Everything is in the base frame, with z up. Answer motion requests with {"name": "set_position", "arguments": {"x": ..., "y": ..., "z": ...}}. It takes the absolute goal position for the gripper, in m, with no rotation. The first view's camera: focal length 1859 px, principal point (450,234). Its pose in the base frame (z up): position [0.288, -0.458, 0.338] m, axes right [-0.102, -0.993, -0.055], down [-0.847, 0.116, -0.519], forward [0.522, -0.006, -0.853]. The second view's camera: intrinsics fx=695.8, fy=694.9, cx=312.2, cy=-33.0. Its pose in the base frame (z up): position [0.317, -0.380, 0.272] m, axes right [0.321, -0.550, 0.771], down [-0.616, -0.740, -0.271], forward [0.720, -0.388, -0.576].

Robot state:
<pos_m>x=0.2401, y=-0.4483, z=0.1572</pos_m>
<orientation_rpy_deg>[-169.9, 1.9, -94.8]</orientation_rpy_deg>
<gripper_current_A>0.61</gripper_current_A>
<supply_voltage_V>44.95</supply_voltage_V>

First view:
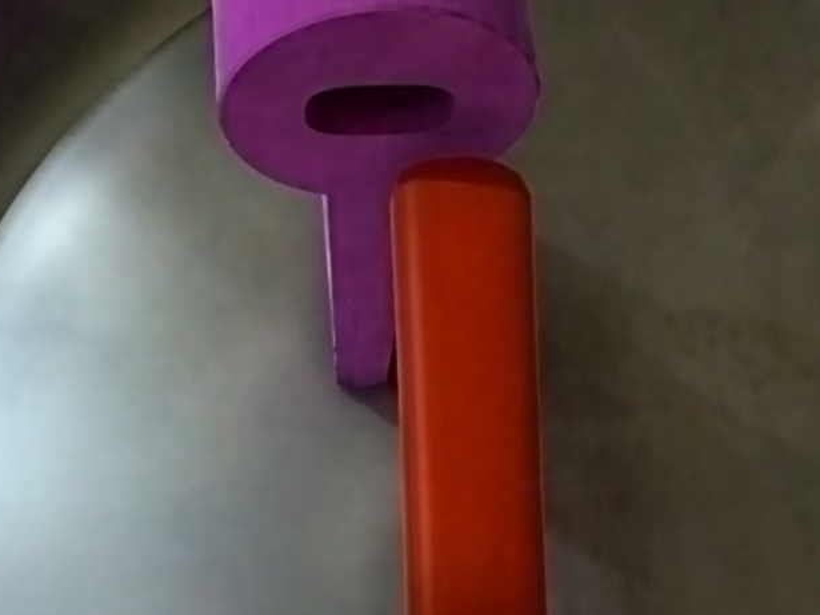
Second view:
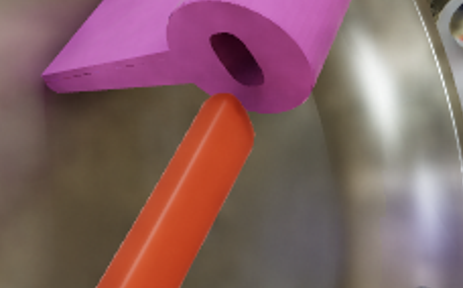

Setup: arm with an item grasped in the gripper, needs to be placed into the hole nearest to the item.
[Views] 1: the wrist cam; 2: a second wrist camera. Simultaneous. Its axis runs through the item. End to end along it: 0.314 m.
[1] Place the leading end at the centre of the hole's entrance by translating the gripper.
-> {"name": "set_position", "arguments": {"x": 0.2473, "y": -0.4395, "z": 0.1603}}
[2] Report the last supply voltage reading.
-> 44.95 V
